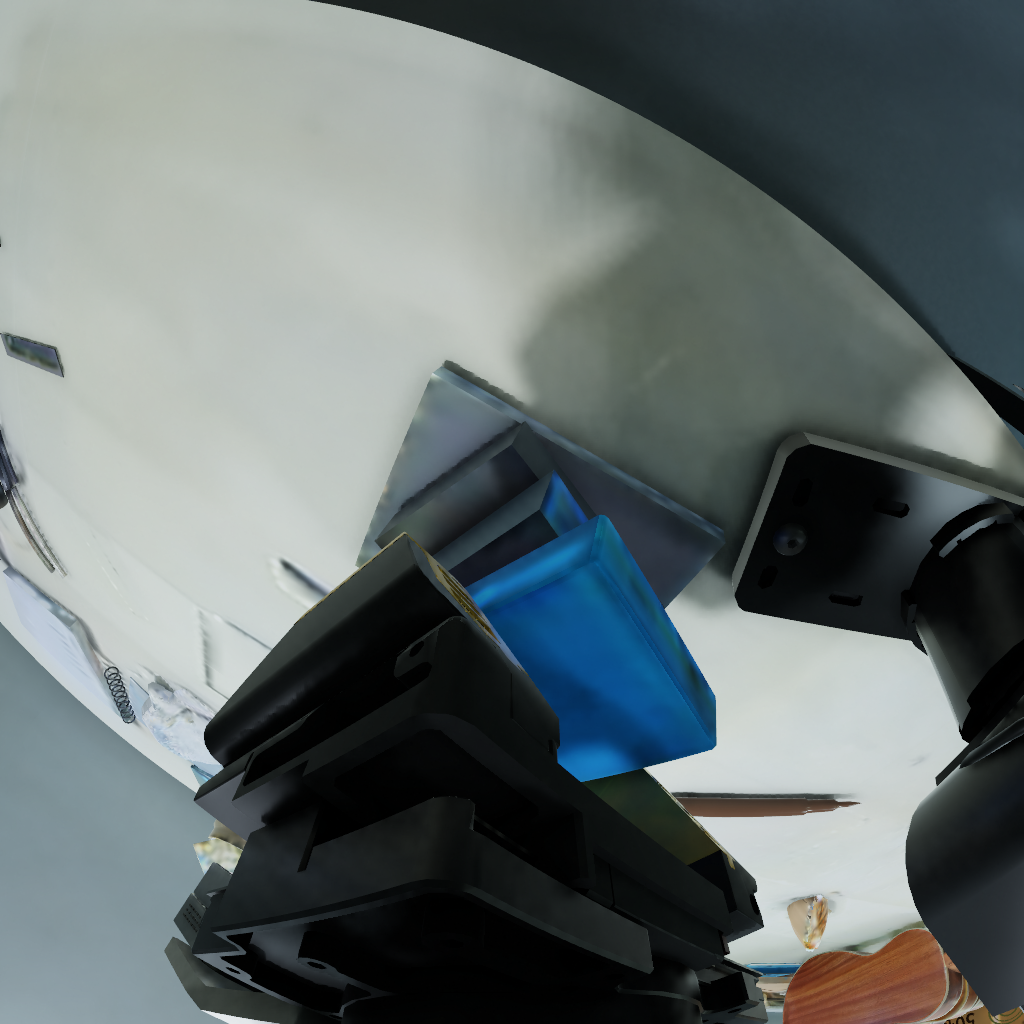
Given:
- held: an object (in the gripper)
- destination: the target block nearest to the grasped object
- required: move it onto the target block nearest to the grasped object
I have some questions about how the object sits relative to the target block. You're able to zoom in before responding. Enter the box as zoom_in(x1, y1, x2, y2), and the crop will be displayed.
zoom_in(170, 400, 750, 980)
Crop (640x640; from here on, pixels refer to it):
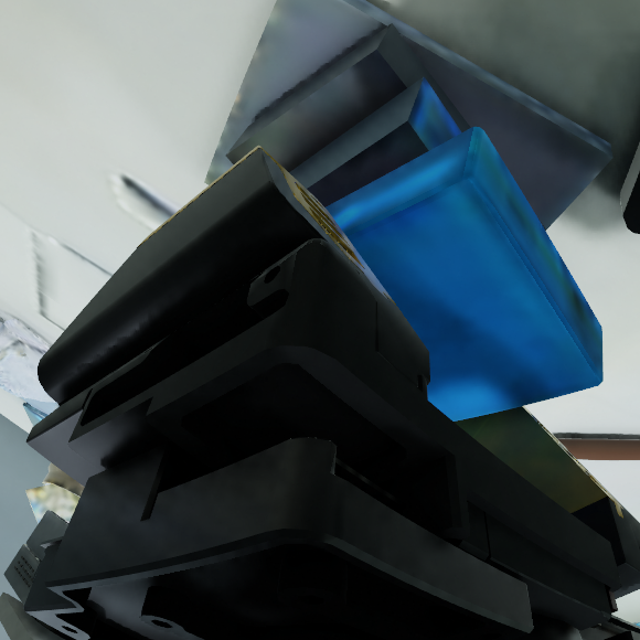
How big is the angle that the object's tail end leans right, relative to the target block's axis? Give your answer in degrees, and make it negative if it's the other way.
-1
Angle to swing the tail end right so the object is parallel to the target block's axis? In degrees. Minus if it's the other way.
1
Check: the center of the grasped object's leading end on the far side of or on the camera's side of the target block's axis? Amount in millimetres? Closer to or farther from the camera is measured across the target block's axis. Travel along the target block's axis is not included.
4.8 mm to the camera's side
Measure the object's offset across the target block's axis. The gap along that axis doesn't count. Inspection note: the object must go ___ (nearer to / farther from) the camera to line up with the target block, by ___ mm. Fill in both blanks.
Farther from, 4.8 mm
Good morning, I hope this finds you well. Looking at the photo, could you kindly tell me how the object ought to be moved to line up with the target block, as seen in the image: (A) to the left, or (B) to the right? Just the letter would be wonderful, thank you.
A
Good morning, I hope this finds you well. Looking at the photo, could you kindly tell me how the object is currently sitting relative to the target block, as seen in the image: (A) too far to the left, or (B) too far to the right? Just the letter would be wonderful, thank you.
B
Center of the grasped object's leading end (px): [391, 299]
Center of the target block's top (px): [378, 270]
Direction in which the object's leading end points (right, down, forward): [0.25, -0.50, 0.83]
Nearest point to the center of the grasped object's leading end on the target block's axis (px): [367, 304]
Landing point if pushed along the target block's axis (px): [402, 265]
